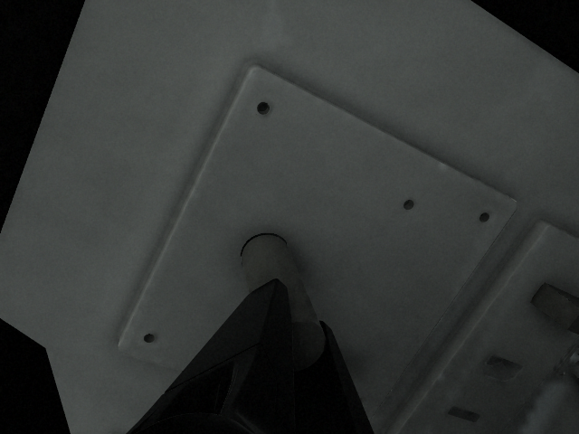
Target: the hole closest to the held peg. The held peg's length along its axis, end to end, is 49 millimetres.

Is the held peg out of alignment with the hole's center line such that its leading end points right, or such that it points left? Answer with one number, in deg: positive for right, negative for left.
-1

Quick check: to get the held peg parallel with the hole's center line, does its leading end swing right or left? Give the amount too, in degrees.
right, 1°

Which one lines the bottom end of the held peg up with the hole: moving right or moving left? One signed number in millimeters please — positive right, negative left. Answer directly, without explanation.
0

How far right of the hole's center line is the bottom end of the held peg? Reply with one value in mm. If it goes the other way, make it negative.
0

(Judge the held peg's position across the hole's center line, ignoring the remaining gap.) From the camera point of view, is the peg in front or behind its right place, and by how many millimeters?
In front, 2 mm

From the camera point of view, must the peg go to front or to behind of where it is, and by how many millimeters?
To behind, 2 mm
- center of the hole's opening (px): (265, 255)
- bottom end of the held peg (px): (265, 255)
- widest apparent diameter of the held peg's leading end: 48 px
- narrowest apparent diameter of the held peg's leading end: 42 px
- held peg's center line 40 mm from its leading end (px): (288, 325)
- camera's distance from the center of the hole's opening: 17.6 cm
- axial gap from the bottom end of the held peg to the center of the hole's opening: 4 mm
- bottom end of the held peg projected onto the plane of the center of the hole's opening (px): (263, 250)
